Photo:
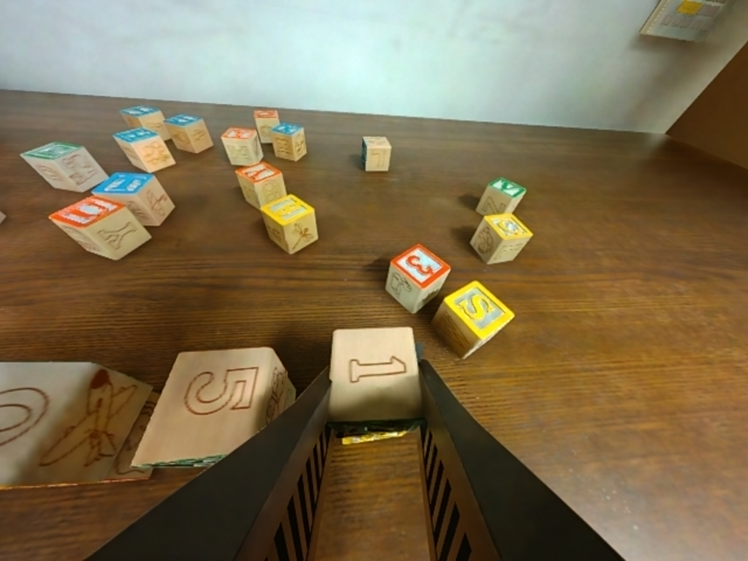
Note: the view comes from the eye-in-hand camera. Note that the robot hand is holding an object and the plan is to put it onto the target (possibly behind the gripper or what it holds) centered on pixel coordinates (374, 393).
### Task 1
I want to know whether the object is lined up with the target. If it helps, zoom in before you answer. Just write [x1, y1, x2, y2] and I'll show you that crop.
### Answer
[300, 330, 450, 480]
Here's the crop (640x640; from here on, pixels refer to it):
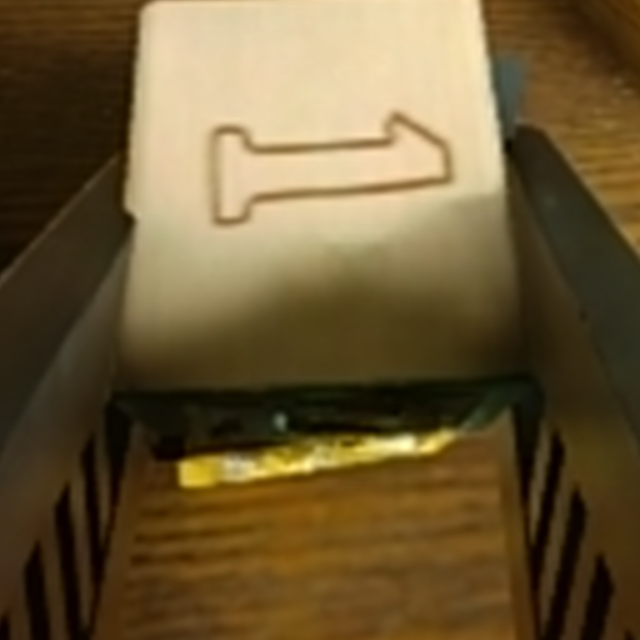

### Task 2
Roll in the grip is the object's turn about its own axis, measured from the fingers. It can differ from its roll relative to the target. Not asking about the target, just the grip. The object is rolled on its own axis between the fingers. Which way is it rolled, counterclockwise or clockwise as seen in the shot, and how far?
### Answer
Counterclockwise, 2°

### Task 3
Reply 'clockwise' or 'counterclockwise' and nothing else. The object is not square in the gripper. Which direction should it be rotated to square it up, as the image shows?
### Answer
clockwise

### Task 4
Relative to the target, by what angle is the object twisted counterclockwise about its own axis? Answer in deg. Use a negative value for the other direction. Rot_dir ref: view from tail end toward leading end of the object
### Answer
-6

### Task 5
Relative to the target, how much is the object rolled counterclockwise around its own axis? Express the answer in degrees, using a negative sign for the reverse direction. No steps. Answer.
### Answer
-6

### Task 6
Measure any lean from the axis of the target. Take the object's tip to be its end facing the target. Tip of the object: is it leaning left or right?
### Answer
Right.

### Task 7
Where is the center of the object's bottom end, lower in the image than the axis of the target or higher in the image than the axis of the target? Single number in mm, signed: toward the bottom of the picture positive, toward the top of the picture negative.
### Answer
0.2

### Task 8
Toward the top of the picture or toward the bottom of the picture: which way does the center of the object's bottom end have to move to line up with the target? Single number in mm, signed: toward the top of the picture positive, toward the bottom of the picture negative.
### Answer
0.2
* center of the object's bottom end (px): (319, 263)
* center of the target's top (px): (318, 269)
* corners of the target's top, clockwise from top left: (166, 140), (429, 114), (492, 418), (178, 464)
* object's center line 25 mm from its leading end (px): (316, 185)
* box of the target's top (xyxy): [166, 114, 492, 464]
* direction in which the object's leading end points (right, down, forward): [0.01, 0.63, 0.78]
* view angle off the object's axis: 13°
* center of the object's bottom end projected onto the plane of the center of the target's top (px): (316, 271)
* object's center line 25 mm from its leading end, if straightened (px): (347, 183)
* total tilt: 6°
